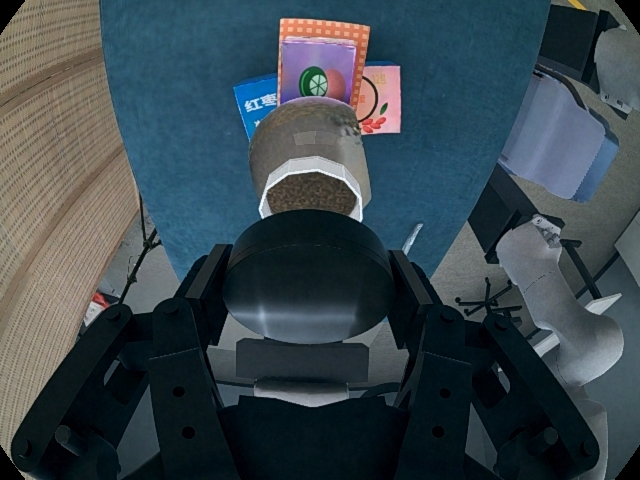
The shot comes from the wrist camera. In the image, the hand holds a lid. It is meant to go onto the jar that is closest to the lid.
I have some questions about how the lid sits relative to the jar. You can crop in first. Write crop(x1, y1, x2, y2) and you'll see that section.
crop(180, 110, 430, 360)
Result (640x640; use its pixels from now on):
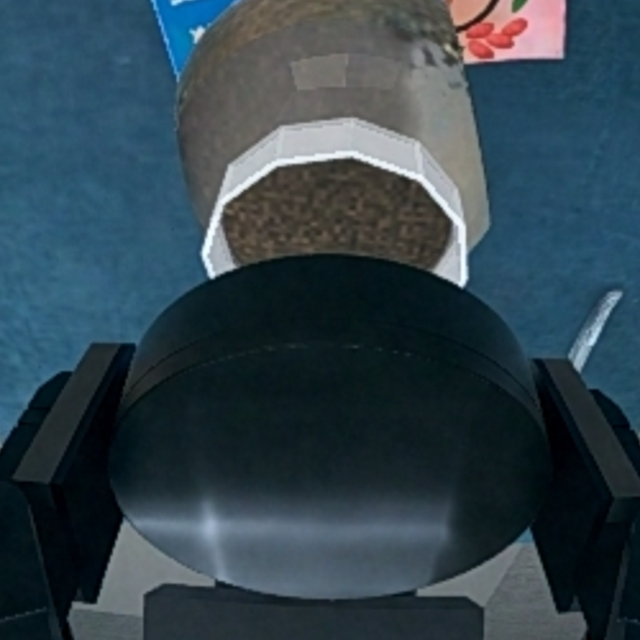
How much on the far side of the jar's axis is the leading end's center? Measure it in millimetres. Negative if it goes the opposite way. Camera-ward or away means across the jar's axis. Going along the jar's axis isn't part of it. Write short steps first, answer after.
Leading end at (330, 417), jar at (335, 267)
Gap along the axis ≈ 46.1 mm
Pushed straight on, it lands at (335, 238)
Its miss has a component of 28.7 px to the near side
Scale that way ≈ 3.63 px/mm
Offset = 28.7 / 3.63 = 7.9 mm
Answer: -7.9
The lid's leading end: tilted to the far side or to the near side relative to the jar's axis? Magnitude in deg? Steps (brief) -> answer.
Leading end at (330, 417)
10 mm back along its center line: (329, 468)
If it were straight, that would be at (328, 470)
The difference has a component of 2.4 px to the near side
At about 3.49 px/mm, that's 2.4 / 3.49 = 0.7 mm
Its tail end leans asin(0.7 / 10) = 4° that way, so its leading end points to the far side
Answer: far side, 4°
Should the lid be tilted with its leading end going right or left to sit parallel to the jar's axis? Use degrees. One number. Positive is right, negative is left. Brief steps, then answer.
Leading end at (330, 417)
10 mm back along its center line: (329, 468)
If it were straight, that would be at (328, 470)
The difference has a component of 0.7 px right
At about 6.63 px/mm, that's 0.7 / 6.63 = 0.1 mm
Its tail end leans asin(0.1 / 10) = 1° that way, so its leading end points left
Answer: +1
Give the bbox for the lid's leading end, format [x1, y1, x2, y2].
[129, 252, 531, 523]
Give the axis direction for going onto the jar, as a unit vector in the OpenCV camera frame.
[-0.01, -0.72, 0.69]
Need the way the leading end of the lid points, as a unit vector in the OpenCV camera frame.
[-0.02, -0.67, 0.74]
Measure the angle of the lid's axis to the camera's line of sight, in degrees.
50°
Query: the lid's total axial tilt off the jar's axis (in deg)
4°
